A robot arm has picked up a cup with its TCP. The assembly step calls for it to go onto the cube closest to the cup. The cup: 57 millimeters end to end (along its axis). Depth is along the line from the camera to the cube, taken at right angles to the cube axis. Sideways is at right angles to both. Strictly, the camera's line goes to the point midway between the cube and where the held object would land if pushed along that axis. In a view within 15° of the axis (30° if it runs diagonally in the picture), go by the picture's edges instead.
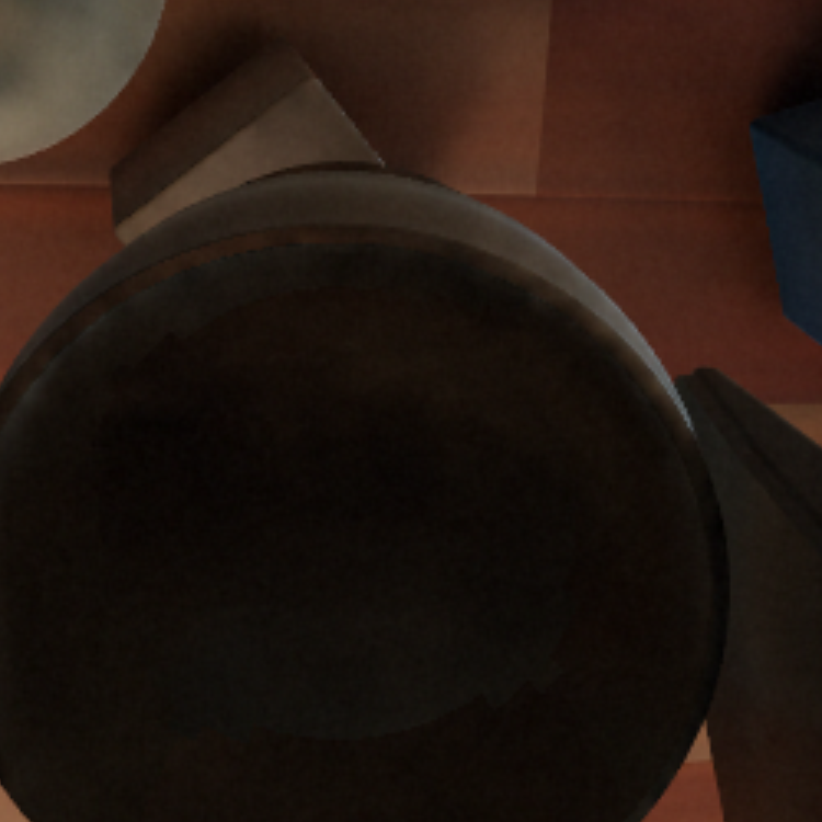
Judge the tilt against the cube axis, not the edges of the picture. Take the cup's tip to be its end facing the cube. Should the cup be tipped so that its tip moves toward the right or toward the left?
Its tip should move toward the left.

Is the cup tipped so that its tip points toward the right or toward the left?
Its tip points toward the right.

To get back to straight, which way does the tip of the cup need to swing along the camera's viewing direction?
Toward the camera

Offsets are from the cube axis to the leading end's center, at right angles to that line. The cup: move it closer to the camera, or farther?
Closer

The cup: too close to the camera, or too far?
Too far

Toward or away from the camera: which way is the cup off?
Away from the camera
